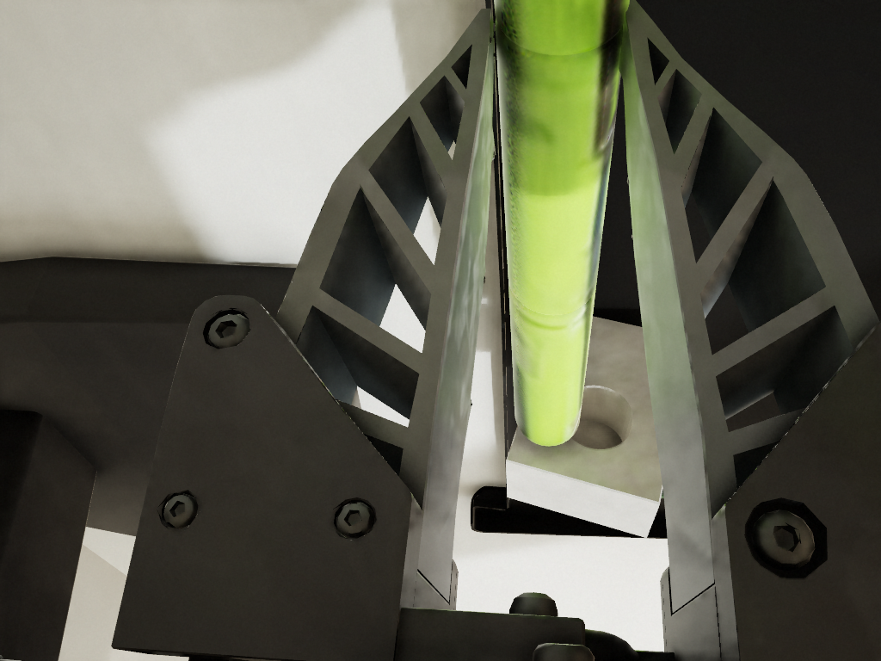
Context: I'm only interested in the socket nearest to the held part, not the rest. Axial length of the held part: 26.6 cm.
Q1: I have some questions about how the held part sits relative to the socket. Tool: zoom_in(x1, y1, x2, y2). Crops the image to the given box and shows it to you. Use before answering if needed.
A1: zoom_in(400, 260, 660, 520)
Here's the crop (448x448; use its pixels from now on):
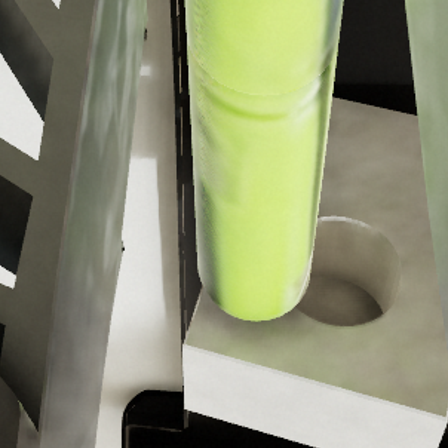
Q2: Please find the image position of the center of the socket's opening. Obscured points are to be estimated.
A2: (338,269)
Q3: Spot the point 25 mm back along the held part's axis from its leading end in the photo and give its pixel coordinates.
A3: (257,204)
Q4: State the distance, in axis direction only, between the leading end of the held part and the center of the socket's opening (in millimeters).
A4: 3.2
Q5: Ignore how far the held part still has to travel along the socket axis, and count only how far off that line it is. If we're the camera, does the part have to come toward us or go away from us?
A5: away from us
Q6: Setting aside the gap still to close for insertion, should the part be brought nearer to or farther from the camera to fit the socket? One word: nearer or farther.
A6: farther
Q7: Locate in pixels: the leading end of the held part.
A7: (255,273)
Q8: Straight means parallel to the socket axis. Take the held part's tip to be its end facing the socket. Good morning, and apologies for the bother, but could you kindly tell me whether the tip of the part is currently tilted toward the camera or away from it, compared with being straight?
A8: Away
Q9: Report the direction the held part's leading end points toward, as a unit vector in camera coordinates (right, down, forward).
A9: [0.10, 0.53, 0.84]
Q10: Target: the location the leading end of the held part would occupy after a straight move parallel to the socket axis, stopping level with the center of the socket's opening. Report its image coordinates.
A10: (254,282)
